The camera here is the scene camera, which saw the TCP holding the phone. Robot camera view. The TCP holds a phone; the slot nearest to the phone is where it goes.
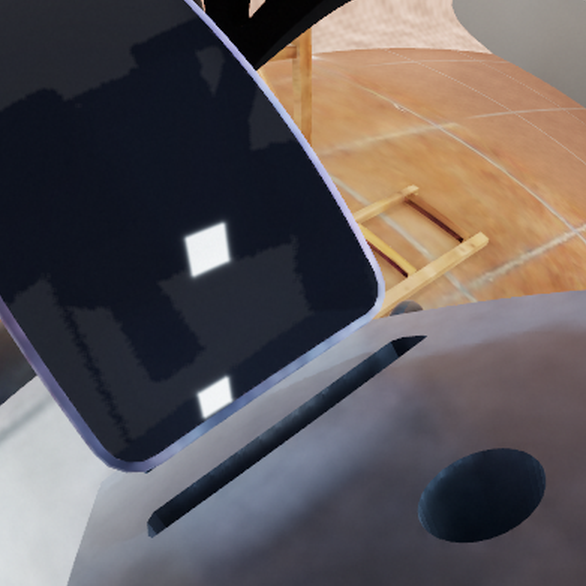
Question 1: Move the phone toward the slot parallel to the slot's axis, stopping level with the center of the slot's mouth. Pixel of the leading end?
[291, 422]
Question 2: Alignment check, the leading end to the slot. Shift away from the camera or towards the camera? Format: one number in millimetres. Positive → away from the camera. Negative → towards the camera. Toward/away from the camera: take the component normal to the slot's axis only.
-1
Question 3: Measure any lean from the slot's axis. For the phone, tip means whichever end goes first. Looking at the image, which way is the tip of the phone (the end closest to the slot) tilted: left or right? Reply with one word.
left
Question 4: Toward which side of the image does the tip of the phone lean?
Left
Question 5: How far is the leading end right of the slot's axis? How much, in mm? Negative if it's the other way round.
0
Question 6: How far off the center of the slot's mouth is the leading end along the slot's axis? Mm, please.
10 mm
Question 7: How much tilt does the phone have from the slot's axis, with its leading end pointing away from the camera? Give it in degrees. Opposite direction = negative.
4
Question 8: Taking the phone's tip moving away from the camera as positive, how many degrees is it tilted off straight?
4°
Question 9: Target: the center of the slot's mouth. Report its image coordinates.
[291, 423]
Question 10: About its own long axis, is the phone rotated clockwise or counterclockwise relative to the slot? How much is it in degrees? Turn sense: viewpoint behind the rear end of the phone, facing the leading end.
Counterclockwise, 3°
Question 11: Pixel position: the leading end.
[267, 384]
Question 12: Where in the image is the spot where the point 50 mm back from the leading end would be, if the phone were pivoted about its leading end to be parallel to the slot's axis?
[141, 200]
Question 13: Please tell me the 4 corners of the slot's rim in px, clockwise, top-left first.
[146, 516], [395, 337], [429, 334], [148, 540]
